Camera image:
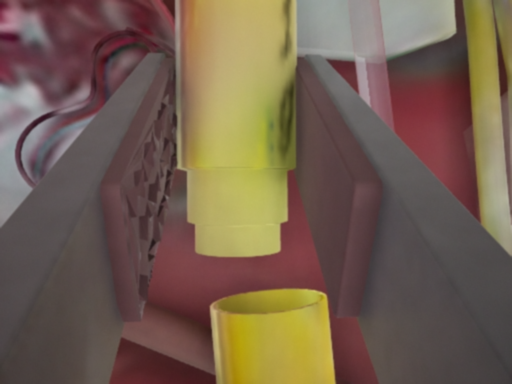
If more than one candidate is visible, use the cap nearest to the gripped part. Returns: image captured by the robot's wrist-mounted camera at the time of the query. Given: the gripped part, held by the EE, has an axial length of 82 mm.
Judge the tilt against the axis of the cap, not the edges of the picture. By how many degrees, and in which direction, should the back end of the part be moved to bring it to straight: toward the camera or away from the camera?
3°, away from the camera

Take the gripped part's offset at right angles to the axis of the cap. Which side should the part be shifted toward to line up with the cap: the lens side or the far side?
the far side

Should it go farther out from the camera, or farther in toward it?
Farther out from the camera, 2.3 mm.

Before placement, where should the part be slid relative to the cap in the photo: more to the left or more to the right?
It should be slid more to the right.

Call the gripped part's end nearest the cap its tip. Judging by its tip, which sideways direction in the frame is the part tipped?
Left

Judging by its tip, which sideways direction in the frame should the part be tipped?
Right
